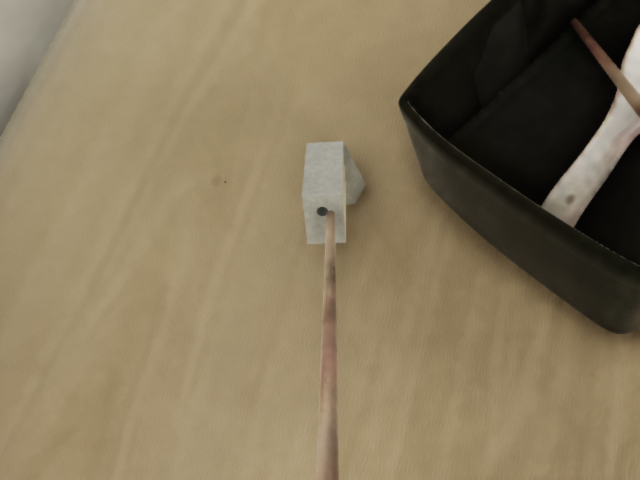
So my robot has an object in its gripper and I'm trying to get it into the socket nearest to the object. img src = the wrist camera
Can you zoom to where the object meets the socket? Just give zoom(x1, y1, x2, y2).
zoom(280, 180, 380, 280)
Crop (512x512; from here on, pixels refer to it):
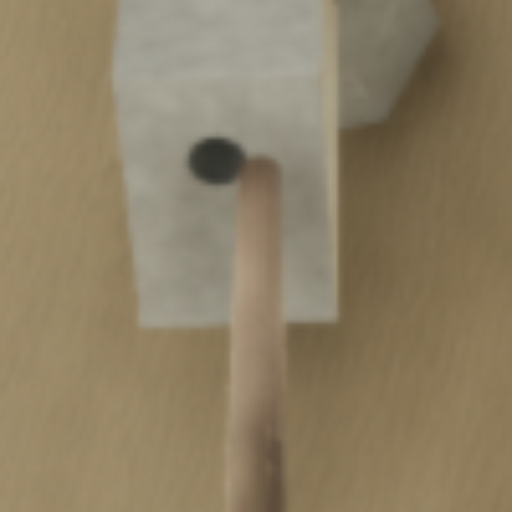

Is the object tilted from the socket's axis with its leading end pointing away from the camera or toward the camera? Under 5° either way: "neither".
away

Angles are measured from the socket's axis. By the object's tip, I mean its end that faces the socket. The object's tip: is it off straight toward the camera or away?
Away, by 7°.

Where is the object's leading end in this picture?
(260, 170)

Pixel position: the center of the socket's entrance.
(217, 161)

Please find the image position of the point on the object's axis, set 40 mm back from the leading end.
(257, 426)

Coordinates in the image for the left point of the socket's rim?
(186, 160)

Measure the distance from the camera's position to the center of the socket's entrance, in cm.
28.8 cm

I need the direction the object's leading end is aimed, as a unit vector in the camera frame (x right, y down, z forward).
[0.02, -0.54, 0.84]

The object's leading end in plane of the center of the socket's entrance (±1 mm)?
yes

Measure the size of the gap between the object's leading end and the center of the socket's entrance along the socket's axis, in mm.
0.5 mm

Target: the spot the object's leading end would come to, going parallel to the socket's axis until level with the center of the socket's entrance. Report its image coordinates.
(260, 166)

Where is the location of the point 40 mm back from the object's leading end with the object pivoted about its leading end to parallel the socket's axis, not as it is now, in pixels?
(250, 476)
